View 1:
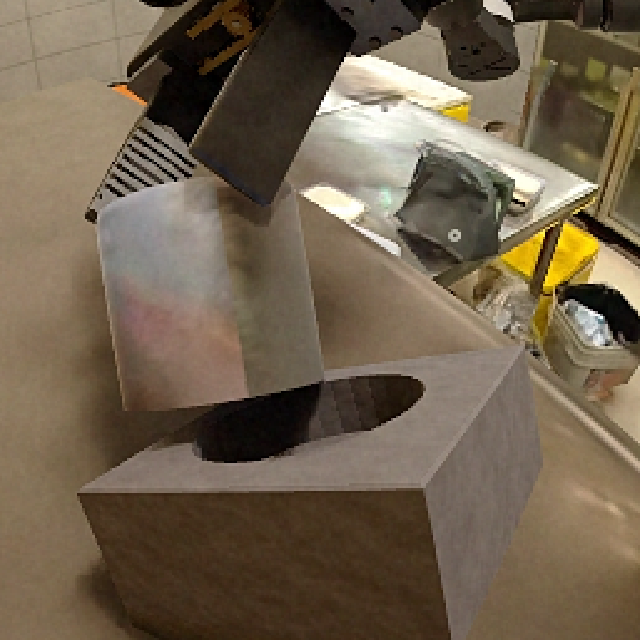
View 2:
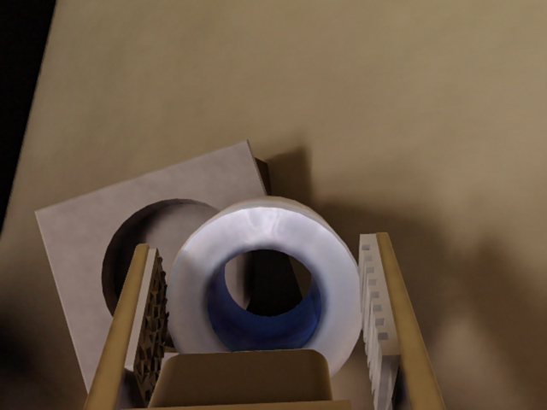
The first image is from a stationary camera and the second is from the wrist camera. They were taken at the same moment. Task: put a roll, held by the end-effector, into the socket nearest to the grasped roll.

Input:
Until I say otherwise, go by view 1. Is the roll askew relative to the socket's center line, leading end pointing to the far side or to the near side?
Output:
Near side

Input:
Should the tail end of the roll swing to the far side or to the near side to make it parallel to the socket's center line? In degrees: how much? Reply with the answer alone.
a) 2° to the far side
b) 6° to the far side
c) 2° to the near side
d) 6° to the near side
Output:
d

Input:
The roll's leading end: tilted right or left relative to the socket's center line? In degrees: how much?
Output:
Left, 8°

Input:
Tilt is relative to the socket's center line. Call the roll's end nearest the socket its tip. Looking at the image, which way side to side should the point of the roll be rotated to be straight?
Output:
Right

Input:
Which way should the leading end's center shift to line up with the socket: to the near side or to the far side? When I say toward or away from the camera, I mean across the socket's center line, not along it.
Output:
Near side

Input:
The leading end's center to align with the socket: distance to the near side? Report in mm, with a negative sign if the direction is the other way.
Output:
27.9

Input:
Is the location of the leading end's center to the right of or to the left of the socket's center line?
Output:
Left

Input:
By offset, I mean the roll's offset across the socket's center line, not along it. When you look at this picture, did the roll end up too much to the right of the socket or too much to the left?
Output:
left
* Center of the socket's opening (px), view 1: (306, 412)
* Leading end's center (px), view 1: (224, 391)
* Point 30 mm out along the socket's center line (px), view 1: (271, 289)
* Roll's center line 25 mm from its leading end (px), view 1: (210, 302)
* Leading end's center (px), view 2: (268, 273)
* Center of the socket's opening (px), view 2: (177, 274)
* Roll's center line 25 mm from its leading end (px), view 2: (266, 286)
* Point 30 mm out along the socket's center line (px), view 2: (160, 273)
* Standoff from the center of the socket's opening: 5.2 mm
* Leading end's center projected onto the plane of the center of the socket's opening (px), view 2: (268, 273)
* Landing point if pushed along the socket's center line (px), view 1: (229, 409)

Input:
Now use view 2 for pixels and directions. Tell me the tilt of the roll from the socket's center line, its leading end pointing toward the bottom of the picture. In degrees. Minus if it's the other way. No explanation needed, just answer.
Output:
-10

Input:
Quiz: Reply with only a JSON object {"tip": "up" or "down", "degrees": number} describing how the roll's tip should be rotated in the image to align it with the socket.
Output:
{"tip": "down", "degrees": 10}
